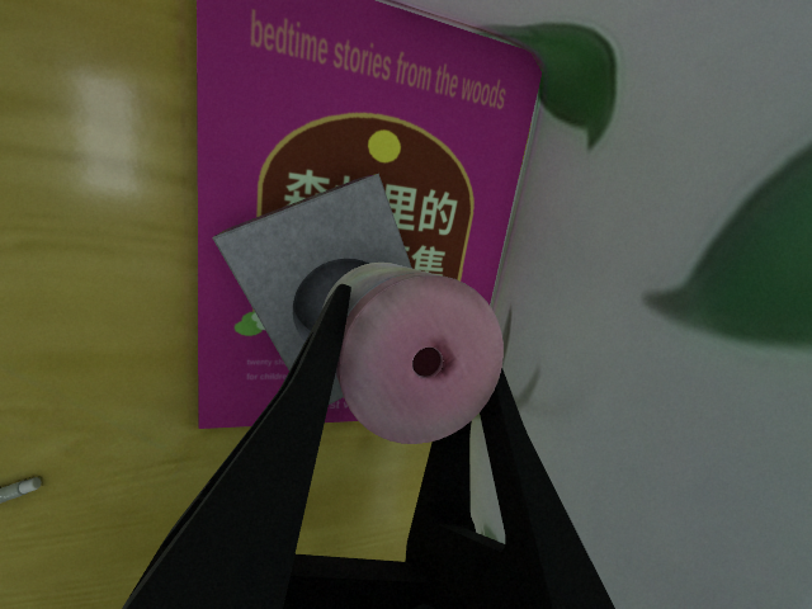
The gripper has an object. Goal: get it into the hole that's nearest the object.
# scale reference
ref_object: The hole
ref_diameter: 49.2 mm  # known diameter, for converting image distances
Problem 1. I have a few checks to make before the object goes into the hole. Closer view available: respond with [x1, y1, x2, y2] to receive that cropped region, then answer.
[200, 180, 460, 440]
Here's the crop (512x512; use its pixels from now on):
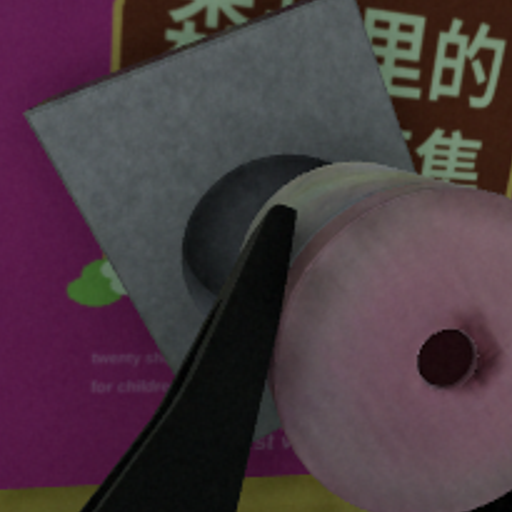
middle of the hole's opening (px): (288,255)
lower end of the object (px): (353,276)
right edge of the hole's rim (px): (385,245)
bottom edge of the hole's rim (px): (293,347)
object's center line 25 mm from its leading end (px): (386,305)
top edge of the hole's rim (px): (282,154)
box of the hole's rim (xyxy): [181, 154, 385, 348]
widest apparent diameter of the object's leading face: 230 px
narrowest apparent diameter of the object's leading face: 217 px
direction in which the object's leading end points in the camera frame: [-0.30, -0.16, 0.94]
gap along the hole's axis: 25.3 mm
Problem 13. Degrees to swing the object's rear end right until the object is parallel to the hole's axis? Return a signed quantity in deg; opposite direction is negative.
1
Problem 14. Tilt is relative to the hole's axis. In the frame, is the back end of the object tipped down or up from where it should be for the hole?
up
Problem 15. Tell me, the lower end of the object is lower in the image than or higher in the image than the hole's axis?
higher
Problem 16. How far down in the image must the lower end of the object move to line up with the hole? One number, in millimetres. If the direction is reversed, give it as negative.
2.2
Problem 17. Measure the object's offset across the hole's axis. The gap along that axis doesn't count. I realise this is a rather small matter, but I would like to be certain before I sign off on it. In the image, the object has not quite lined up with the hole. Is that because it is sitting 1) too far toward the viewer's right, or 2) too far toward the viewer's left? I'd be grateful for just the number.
1
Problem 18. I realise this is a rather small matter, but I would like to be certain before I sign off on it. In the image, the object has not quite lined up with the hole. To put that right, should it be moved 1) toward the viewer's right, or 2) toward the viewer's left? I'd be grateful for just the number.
2
